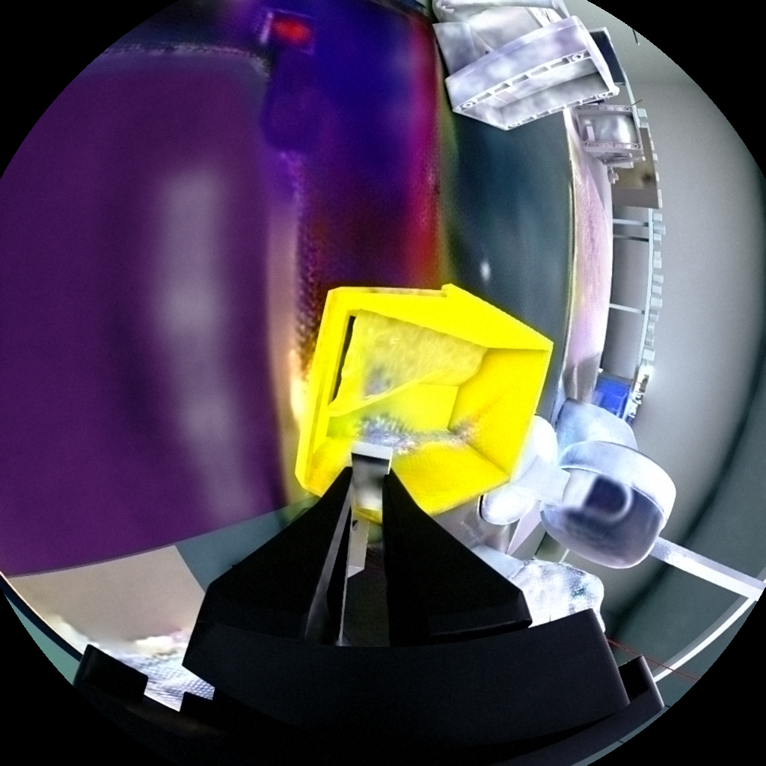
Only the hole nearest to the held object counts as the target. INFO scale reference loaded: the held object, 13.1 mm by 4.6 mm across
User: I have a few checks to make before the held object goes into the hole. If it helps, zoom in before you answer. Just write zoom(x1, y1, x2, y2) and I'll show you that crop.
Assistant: zoom(280, 430, 430, 580)
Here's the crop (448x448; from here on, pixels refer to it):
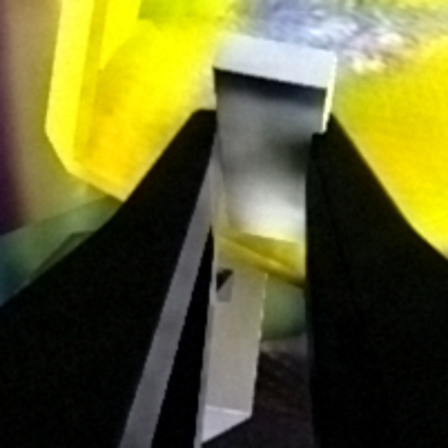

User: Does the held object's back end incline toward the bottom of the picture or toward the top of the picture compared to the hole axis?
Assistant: Down

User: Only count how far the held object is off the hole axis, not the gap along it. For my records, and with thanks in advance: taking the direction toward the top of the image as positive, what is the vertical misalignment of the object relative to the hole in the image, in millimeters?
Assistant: +1.7 mm

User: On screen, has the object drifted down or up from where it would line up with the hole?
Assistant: Up

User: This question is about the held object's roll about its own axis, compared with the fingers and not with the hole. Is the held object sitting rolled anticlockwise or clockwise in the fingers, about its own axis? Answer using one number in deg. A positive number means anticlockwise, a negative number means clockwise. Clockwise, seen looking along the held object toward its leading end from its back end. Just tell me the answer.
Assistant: -10

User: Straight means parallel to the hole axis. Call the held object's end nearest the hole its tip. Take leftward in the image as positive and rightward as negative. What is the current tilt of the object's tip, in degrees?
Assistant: -15°

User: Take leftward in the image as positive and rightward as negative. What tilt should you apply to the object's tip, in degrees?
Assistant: 15°

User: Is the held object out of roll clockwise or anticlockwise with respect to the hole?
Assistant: Clockwise

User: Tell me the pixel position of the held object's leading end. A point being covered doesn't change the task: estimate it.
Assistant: (269, 224)

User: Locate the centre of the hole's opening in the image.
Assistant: (192, 278)

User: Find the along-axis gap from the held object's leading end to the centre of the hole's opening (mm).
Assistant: 28.0

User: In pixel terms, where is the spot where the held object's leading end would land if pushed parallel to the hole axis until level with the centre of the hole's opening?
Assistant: (228, 274)

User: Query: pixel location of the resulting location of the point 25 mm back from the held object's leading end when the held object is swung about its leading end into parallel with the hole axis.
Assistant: (318, 161)

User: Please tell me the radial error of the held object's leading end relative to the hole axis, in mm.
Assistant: 7.1
